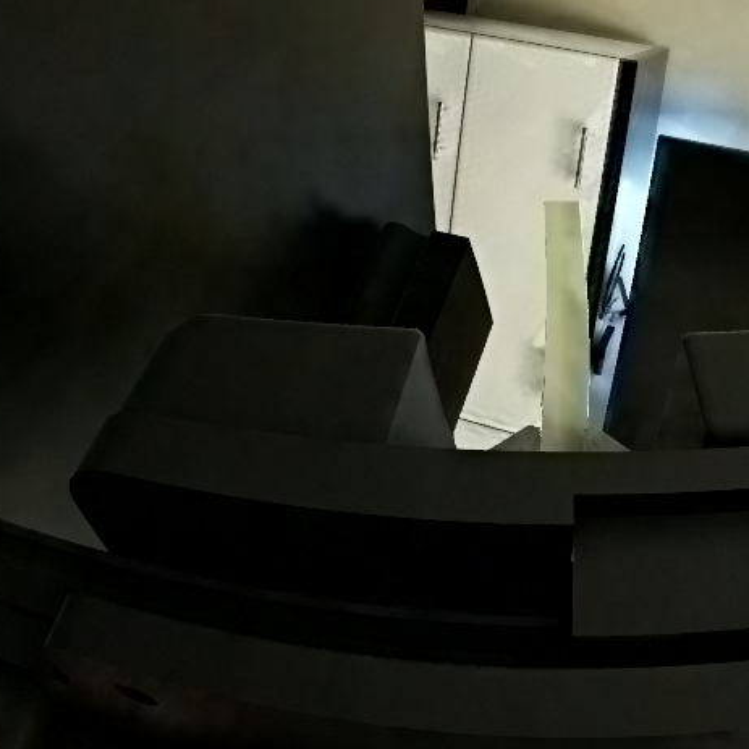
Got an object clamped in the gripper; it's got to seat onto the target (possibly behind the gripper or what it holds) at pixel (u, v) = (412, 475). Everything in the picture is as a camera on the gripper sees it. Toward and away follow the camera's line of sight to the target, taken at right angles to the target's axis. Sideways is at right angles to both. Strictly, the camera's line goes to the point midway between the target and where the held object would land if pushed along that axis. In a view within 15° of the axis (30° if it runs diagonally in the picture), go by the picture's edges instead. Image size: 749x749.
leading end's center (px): (543, 405)
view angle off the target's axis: 73°
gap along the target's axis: 30.2 mm
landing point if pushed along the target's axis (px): (436, 378)
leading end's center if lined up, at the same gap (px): (519, 506)
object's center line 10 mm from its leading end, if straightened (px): (580, 413)

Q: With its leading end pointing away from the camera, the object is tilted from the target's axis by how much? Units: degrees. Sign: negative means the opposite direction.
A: -6

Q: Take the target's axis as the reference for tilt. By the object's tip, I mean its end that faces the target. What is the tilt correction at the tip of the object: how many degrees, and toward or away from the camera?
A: 6° away from the camera

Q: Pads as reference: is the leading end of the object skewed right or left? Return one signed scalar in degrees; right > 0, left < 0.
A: -90

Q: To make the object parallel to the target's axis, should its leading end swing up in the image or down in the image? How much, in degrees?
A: up, 13°

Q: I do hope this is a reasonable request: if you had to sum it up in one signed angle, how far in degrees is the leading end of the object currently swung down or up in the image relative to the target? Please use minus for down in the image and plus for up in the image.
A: -13°

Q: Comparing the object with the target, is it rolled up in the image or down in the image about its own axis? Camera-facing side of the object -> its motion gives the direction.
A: up

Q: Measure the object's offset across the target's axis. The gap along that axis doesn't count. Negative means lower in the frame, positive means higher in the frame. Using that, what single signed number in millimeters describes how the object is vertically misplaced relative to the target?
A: +28.2 mm

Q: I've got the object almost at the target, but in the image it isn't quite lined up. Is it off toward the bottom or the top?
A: top

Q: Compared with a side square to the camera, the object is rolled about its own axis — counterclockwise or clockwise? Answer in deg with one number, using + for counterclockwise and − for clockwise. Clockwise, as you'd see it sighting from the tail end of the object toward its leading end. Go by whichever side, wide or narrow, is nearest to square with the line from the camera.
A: -22
